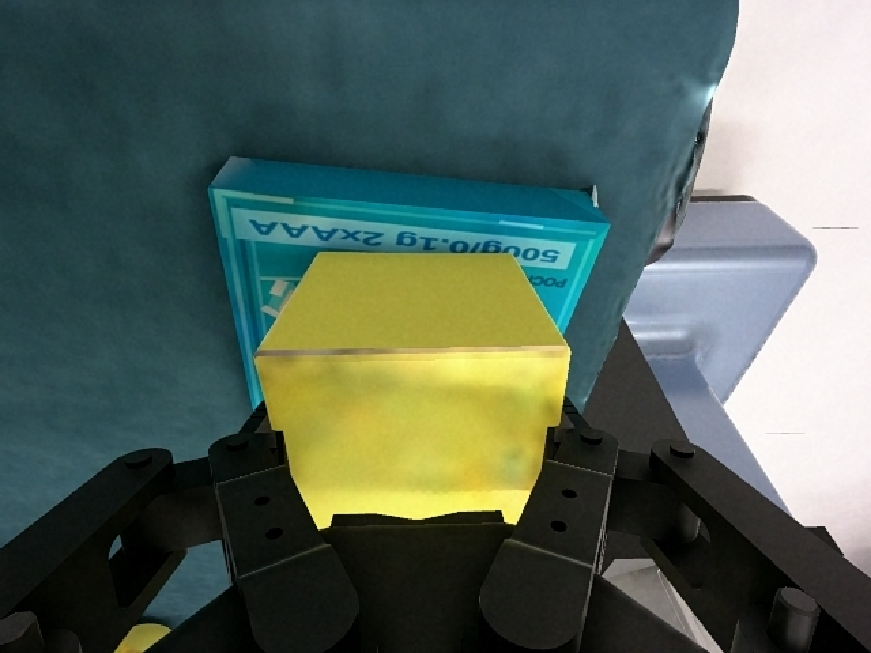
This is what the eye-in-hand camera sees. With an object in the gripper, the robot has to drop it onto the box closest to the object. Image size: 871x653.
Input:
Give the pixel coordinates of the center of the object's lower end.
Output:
(416, 335)
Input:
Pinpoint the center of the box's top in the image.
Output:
(400, 369)
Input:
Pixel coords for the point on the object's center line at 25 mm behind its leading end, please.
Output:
(416, 370)
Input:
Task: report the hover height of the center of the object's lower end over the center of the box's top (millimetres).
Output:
10.7 mm
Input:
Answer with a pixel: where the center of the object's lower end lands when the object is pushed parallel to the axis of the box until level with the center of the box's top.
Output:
(415, 318)
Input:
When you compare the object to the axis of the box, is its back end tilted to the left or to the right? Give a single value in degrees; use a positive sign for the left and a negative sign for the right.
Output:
1
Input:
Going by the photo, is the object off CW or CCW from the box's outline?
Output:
It's off 6° CCW.
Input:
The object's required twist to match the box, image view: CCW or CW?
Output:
CW
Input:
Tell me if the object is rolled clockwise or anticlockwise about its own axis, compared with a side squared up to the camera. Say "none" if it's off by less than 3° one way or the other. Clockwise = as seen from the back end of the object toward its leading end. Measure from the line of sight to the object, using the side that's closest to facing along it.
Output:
none
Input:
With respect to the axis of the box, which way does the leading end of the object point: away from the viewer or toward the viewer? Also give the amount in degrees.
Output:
away, 15°
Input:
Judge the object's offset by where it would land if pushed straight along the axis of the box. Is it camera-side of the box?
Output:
Yes.
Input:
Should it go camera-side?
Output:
No.
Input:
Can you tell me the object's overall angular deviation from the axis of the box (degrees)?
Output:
15°
